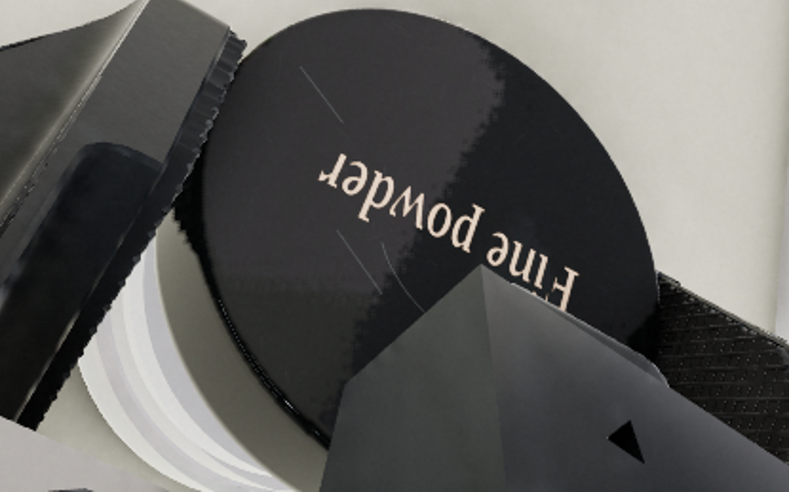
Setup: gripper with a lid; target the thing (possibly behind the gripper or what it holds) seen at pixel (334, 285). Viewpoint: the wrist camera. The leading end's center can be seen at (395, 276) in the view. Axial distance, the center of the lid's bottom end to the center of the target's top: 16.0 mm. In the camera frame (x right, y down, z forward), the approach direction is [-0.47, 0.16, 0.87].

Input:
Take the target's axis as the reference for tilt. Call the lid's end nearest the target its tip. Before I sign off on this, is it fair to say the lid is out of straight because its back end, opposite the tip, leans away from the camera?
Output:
Yes
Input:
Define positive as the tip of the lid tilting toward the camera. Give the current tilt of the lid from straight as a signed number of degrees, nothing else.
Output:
7
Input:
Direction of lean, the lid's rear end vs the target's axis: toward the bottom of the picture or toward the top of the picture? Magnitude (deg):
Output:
16 degrees up
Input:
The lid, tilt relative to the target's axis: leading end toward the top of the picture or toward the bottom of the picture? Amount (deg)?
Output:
16 degrees down
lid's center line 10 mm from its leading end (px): (444, 238)
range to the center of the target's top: 13.4 cm
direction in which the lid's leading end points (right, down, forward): [-0.50, 0.43, 0.75]
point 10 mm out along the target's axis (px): (371, 277)
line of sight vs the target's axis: 24 degrees
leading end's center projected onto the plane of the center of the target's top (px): (334, 288)
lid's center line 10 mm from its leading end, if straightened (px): (442, 267)
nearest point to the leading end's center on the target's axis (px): (396, 272)
